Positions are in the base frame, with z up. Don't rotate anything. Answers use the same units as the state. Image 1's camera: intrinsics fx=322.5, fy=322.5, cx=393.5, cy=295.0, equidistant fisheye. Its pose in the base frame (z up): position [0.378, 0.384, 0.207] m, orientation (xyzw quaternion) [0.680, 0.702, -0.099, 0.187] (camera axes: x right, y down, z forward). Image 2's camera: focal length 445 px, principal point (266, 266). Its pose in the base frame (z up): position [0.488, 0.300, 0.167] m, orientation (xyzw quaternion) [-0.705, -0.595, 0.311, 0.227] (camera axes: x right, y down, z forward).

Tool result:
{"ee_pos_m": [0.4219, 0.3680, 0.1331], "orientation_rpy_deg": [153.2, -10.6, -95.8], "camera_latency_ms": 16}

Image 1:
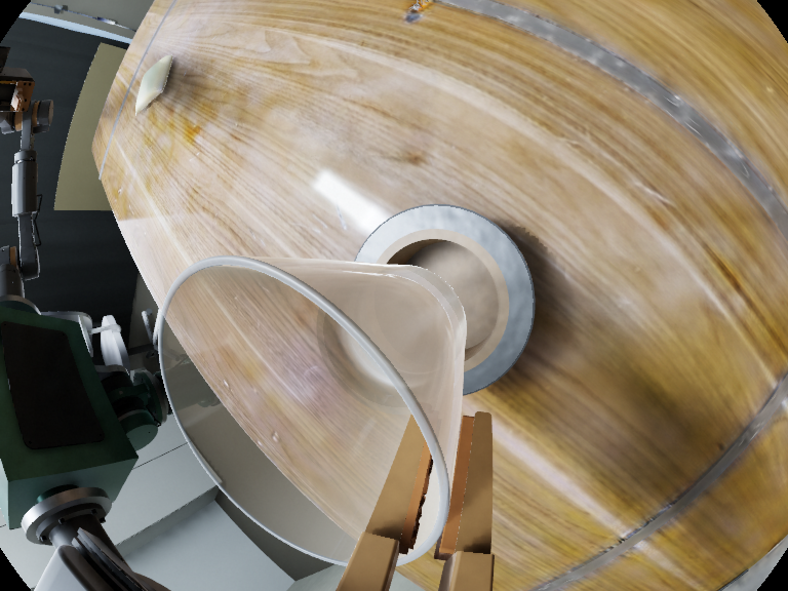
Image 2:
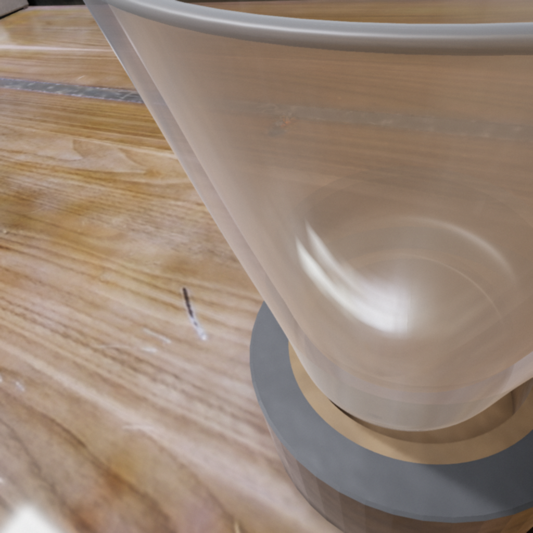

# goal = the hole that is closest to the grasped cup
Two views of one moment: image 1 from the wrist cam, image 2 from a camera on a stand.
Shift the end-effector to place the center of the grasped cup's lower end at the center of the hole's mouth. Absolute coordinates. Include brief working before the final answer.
Now at [0.4219, 0.3680, 0.1331]
Move by [-0.0075, 0.0077, -0.0156]
x: 0.4219 - 0.0075 = 0.4144
y: 0.3680 + 0.0077 = 0.3757
z: 0.1331 - 0.0156 = 0.1175
=> [0.4144, 0.3757, 0.1175]
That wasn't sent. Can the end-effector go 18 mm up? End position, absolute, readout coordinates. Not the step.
[0.4219, 0.3680, 0.1511]
